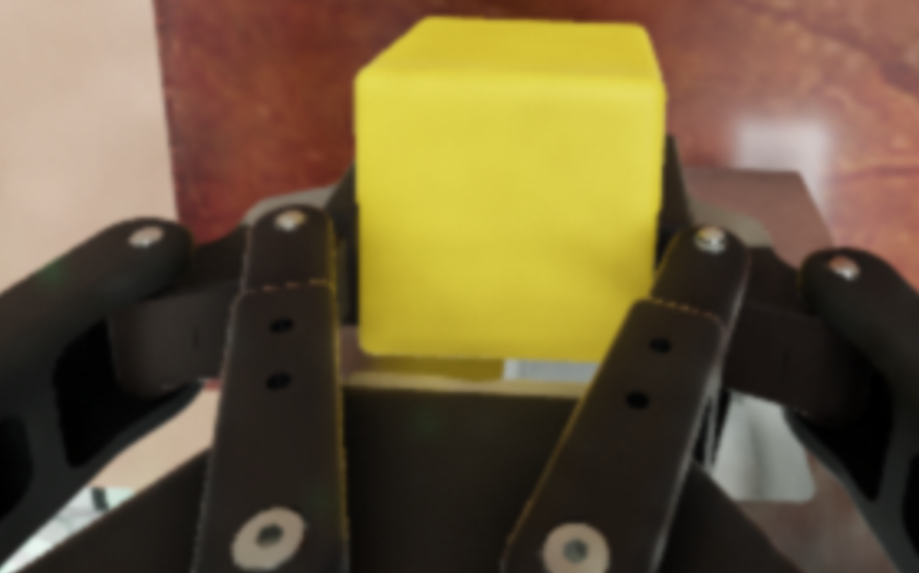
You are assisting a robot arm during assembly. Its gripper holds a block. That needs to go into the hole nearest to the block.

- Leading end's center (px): (518, 288)
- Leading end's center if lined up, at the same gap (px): (645, 344)
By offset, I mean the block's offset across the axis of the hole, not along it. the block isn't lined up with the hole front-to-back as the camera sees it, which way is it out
back, away from the camera
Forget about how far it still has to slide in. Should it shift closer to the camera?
Yes
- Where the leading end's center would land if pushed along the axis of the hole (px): (517, 313)
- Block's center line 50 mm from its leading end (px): (523, 45)
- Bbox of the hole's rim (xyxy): [484, 278, 819, 502]
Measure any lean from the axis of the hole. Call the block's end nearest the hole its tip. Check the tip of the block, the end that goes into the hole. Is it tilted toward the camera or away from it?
Toward the camera
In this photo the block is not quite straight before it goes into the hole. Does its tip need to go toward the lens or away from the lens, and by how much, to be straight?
Away from the lens, 8°
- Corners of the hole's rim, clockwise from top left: (519, 278), (755, 288), (819, 502), (484, 488)
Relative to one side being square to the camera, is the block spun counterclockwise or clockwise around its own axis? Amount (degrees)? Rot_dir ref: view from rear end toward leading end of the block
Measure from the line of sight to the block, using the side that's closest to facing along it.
Clockwise, 5°
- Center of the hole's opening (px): (643, 371)
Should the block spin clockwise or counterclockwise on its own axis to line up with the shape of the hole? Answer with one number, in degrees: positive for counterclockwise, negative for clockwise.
0
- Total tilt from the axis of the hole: 8°
